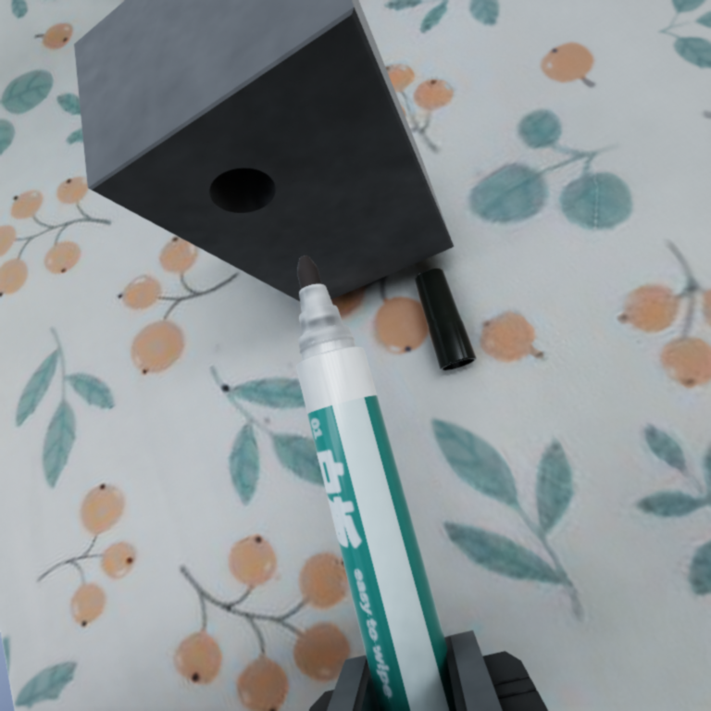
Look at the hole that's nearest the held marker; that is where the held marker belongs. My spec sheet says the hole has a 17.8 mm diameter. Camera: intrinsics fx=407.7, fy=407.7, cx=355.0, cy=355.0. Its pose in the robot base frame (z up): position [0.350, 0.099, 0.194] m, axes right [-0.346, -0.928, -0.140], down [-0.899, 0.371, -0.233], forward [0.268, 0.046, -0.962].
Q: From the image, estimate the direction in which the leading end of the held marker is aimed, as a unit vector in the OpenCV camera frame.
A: [-0.26, -0.95, 0.18]
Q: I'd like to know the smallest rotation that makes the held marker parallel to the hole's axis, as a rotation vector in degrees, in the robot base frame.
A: [0, 5, 0]
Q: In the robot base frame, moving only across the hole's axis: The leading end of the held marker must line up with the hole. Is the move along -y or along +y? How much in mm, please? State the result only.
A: +y, 12.7 mm
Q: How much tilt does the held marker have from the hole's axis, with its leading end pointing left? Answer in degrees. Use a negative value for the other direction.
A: 1
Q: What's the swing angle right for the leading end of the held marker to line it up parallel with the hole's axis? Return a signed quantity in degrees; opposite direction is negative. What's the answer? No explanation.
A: 1
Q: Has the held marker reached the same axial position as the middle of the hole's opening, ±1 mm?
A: no
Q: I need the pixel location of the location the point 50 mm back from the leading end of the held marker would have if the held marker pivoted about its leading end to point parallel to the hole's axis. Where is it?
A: (355, 463)
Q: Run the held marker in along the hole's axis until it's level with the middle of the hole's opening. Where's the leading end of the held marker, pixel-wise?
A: (280, 163)
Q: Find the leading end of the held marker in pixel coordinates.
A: (303, 257)
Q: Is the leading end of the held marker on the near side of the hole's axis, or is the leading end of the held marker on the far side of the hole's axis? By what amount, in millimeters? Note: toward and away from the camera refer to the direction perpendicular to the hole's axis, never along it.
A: near side, 8.1 mm
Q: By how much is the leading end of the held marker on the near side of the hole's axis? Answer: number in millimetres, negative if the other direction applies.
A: 8.1
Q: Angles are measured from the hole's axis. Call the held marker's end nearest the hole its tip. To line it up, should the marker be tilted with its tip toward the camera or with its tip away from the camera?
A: Tilt it 5° with its tip away from the camera.
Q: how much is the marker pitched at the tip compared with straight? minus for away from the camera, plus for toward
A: +5°
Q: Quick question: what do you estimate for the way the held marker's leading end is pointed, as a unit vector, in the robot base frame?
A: [0.99, -0.10, 0.08]
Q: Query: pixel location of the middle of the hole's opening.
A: (243, 192)
